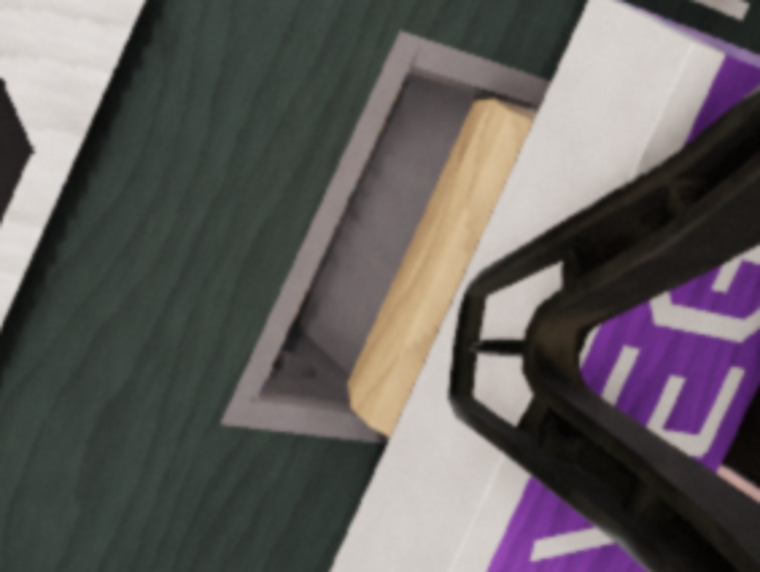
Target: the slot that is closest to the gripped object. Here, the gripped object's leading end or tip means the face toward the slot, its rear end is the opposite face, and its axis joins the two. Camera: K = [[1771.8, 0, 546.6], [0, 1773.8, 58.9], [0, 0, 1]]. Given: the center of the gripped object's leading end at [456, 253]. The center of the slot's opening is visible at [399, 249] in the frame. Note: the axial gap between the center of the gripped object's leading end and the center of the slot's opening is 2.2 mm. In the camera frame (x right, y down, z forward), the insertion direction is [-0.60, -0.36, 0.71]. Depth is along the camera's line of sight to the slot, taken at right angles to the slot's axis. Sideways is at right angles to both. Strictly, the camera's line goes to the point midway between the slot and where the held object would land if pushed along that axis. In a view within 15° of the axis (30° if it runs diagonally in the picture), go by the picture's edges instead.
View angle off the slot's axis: 44 degrees
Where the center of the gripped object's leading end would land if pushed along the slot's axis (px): [446, 245]
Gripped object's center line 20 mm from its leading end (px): [556, 329]
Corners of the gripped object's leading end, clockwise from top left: [472, 94], [567, 123], [441, 401], [341, 387]
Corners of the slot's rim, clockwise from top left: [410, 70], [532, 109], [389, 414], [260, 397]
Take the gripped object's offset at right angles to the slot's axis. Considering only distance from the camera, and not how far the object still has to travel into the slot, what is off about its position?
It is too far from the camera
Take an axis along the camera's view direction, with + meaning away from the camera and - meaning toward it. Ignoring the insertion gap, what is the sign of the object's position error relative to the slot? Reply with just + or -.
+
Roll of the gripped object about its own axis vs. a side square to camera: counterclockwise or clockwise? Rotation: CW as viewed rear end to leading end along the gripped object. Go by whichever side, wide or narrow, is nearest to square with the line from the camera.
Counterclockwise
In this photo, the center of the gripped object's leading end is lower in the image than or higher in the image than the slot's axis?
Higher
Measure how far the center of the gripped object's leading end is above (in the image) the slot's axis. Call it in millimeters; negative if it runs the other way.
3.9
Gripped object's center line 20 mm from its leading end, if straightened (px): [557, 332]
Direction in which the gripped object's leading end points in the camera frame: [-0.60, -0.35, 0.72]
